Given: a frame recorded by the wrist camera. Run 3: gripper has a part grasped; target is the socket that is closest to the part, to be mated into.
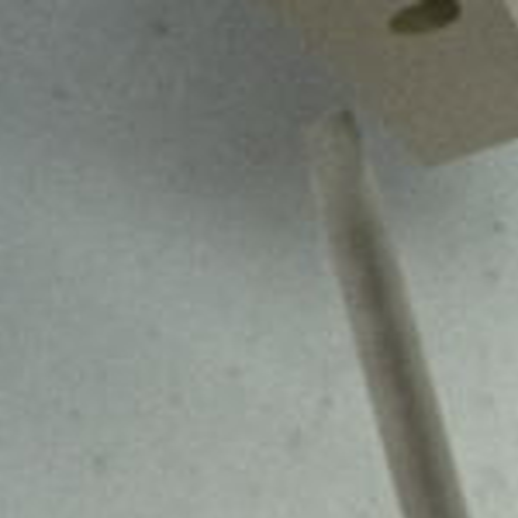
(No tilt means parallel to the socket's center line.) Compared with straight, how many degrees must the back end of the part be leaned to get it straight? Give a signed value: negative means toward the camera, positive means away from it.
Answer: +18°
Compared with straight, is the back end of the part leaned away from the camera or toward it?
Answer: Toward the camera
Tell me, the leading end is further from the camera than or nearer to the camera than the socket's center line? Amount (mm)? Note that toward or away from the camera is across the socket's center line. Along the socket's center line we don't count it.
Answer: 3.0 mm nearer
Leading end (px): (326, 121)
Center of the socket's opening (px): (424, 17)
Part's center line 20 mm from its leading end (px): (395, 370)
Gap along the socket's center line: 6.1 mm
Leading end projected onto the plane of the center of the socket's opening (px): (300, 31)
